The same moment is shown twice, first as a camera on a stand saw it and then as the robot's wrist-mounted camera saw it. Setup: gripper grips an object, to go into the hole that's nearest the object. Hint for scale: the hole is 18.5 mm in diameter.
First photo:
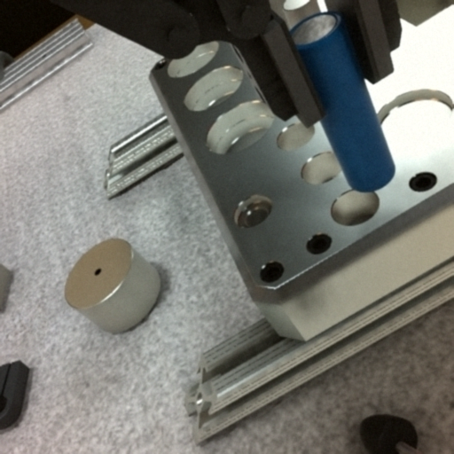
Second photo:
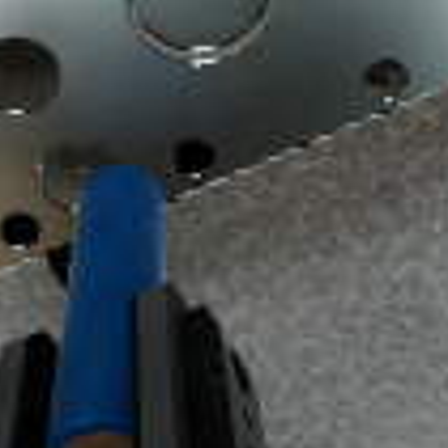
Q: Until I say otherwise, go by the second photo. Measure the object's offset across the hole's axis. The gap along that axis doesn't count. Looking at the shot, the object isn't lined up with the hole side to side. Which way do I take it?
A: Left

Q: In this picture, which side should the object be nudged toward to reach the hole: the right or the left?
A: It should be nudged toward the left.

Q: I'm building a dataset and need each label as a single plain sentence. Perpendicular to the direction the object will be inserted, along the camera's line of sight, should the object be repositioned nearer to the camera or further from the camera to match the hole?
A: It should be repositioned further from the camera.

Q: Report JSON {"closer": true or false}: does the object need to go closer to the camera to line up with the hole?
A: {"closer": false}

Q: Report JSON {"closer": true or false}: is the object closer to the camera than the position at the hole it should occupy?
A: {"closer": true}
